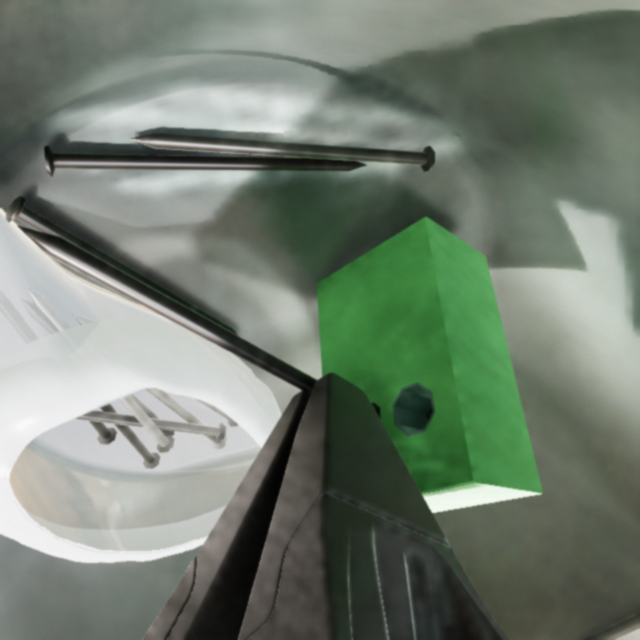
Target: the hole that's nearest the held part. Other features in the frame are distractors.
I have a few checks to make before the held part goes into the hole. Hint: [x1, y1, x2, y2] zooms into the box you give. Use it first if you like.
[270, 310, 470, 510]
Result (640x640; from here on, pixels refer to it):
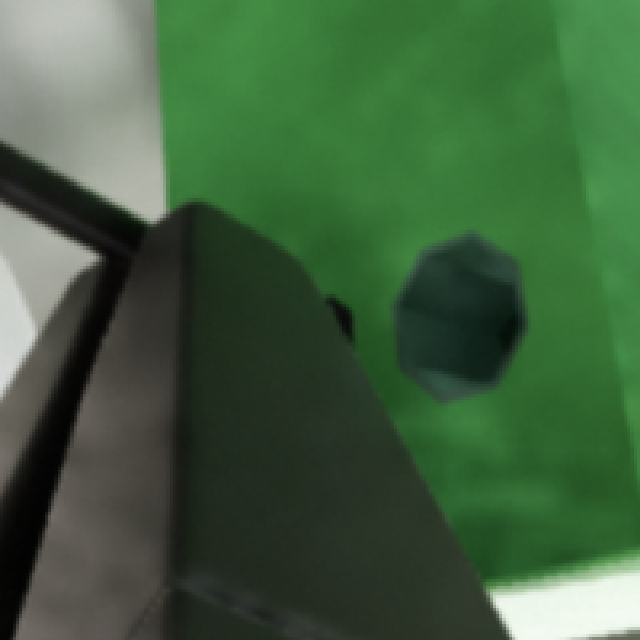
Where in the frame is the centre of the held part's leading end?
(325, 347)
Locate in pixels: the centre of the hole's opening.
(457, 316)
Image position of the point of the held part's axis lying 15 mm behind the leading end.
(165, 260)
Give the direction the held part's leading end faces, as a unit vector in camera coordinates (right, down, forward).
[0.72, 0.46, 0.52]
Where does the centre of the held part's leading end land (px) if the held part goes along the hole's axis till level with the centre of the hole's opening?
(448, 377)
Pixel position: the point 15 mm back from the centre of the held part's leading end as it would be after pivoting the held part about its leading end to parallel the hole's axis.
(162, 307)
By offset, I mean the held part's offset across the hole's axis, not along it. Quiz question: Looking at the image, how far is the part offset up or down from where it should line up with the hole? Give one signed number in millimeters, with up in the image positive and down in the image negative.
-4.4 mm
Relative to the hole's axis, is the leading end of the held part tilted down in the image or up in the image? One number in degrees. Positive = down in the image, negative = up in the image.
11
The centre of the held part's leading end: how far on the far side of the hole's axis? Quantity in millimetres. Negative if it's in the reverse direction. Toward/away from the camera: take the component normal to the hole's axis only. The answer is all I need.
-0.5
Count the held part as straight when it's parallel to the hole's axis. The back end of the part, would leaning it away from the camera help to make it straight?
No
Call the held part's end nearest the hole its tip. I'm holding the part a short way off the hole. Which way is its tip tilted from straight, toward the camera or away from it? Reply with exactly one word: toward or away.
toward
